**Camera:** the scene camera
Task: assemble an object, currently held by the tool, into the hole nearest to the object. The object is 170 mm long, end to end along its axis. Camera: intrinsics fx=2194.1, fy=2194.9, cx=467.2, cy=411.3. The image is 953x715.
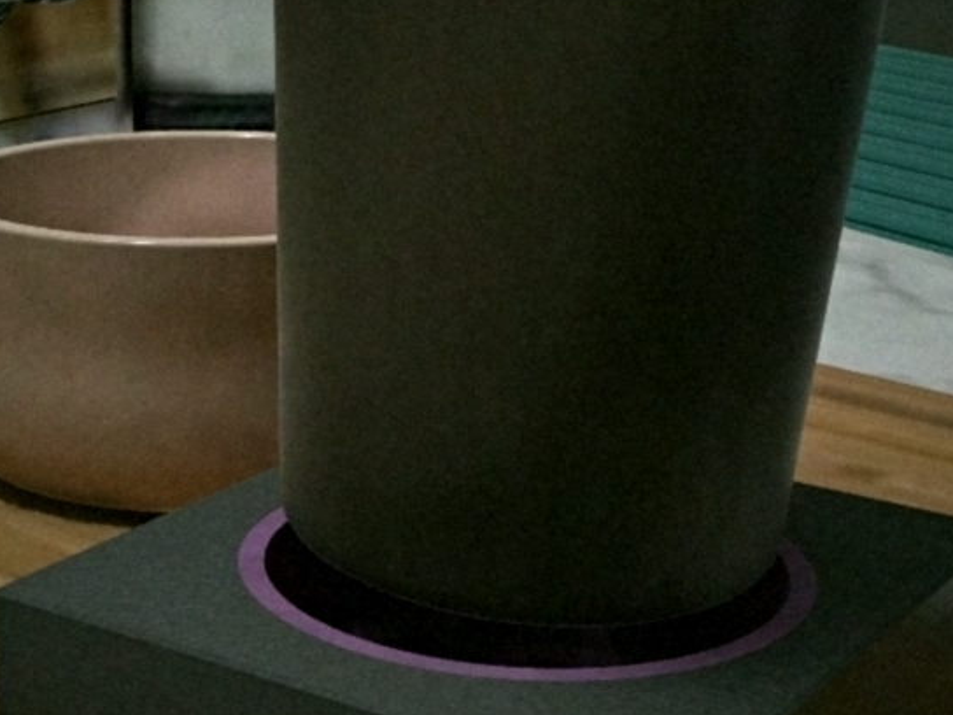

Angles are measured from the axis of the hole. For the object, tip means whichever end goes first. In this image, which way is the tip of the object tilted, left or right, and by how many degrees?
Left, 3 degrees
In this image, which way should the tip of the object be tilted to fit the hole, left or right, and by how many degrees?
Right, 3 degrees
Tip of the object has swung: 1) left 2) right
1
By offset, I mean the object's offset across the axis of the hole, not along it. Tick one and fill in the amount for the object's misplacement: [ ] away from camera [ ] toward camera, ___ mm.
Away from camera, 5.1 mm
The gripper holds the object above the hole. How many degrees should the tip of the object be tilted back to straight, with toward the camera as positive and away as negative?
+3°
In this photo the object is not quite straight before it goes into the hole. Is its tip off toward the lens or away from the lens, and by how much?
Away from the lens, 3°
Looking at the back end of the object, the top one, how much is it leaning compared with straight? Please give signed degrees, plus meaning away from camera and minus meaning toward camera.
-3°
